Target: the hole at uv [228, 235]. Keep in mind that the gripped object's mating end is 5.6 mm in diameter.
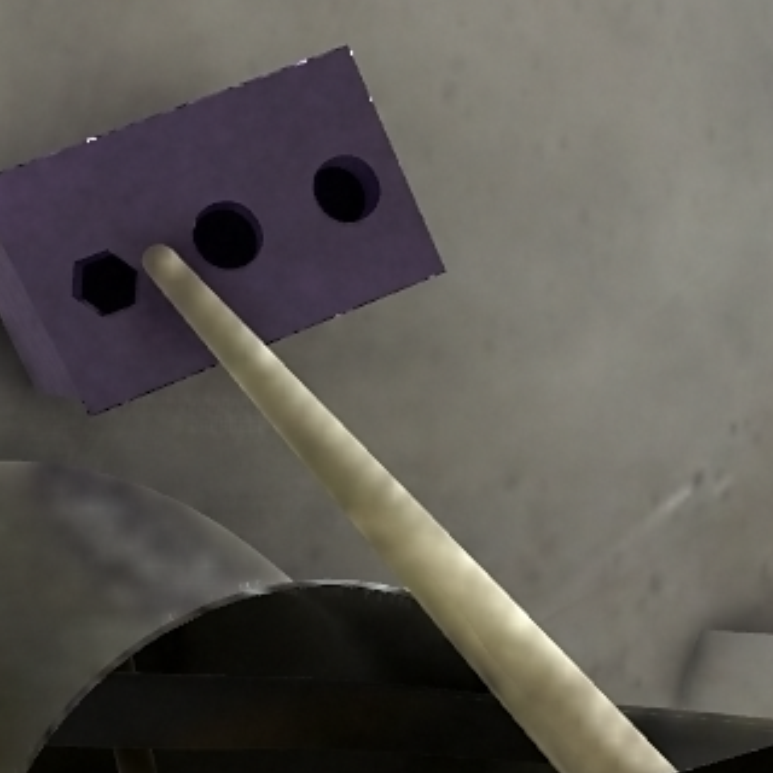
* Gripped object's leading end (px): (158, 259)
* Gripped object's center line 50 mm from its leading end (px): (227, 337)
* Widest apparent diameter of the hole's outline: 72 px
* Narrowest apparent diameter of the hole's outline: 66 px
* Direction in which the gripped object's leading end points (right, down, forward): [-0.49, -0.37, 0.79]
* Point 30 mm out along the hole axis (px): (232, 226)

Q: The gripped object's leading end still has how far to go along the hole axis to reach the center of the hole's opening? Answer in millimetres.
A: Hard to tell when looking along the axis: probably 0 to 14 mm. A side view would help.
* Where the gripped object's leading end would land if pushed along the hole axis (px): (158, 259)

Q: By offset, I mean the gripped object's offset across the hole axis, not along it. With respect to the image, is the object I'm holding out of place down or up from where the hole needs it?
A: down

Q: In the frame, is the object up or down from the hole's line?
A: It's down from the line in the frame.

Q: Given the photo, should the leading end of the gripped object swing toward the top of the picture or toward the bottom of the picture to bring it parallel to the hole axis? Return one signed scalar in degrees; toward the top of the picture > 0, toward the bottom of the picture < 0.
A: -14

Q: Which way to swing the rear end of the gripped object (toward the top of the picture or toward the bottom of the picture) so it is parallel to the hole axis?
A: Up

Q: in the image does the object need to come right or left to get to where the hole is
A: right

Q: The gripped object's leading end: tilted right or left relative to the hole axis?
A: Left

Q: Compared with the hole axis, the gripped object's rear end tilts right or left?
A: Right
